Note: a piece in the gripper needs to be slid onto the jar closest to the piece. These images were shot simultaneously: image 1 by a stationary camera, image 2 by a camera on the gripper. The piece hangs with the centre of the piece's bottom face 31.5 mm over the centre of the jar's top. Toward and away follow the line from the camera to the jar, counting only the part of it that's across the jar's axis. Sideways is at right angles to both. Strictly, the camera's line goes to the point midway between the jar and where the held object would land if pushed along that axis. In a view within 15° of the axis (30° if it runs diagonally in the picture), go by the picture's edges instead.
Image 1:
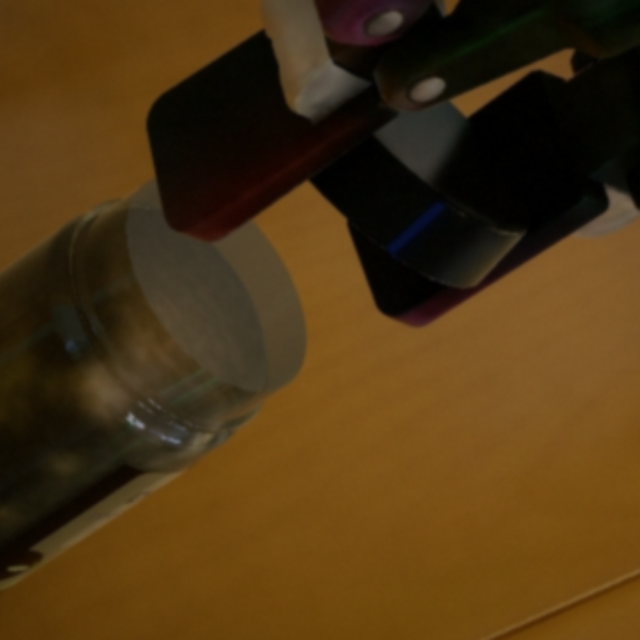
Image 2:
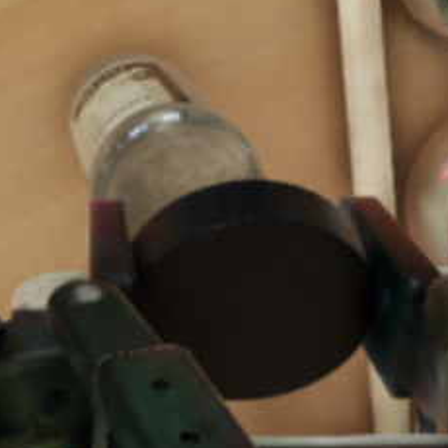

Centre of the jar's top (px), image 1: (217, 282)
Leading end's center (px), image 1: (365, 176)
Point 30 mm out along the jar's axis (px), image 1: (365, 180)
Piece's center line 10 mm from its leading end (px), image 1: (413, 126)
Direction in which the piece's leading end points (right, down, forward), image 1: [-0.66, 0.69, 0.30]
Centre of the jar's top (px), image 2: (192, 215)
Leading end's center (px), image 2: (240, 275)
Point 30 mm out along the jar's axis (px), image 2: (228, 275)
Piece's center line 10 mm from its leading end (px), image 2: (249, 315)
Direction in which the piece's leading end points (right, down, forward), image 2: [0.00, -0.55, 0.84]
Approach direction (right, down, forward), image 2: [-0.10, -0.27, 0.96]
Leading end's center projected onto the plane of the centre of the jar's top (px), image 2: (200, 212)
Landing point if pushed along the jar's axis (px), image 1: (210, 284)

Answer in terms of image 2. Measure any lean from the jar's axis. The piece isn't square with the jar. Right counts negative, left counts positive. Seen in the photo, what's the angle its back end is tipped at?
5°

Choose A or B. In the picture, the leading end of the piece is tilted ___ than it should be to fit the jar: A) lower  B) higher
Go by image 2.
B

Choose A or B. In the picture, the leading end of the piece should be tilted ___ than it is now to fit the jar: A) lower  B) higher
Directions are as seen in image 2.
A

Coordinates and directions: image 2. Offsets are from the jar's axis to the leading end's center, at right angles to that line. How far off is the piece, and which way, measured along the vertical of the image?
0.7 mm toward the top

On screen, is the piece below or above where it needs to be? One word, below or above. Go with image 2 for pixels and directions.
above
